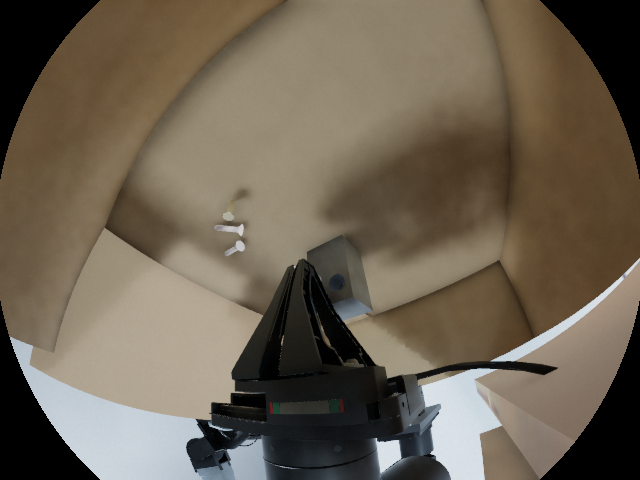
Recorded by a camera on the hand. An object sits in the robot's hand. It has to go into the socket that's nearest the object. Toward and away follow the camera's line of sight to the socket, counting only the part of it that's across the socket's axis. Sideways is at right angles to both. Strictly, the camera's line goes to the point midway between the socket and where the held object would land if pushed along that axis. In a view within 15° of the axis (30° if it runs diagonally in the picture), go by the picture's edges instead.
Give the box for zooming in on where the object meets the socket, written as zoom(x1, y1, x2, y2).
zoom(290, 240, 390, 340)
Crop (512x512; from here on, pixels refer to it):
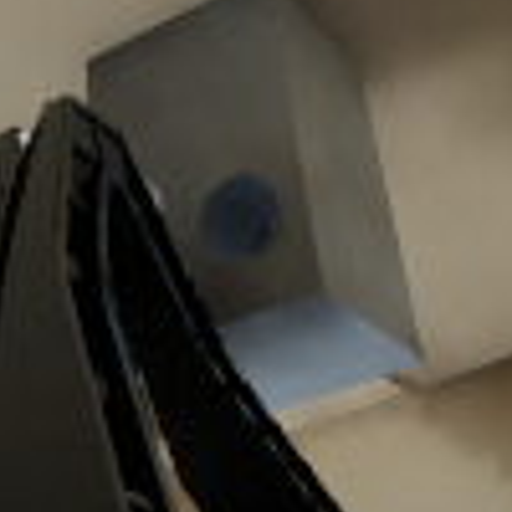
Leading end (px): [132, 209]
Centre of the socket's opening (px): [237, 216]
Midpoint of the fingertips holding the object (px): [68, 147]
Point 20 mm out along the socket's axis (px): [162, 160]
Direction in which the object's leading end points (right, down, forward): [0.53, 0.50, 0.69]
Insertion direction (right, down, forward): [0.55, 0.51, 0.66]
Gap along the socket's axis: 13.0 mm
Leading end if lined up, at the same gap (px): [190, 181]
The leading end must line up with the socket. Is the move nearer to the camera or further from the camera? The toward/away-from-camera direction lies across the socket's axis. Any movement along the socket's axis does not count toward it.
Nearer
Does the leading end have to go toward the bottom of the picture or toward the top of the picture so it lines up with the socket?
Up
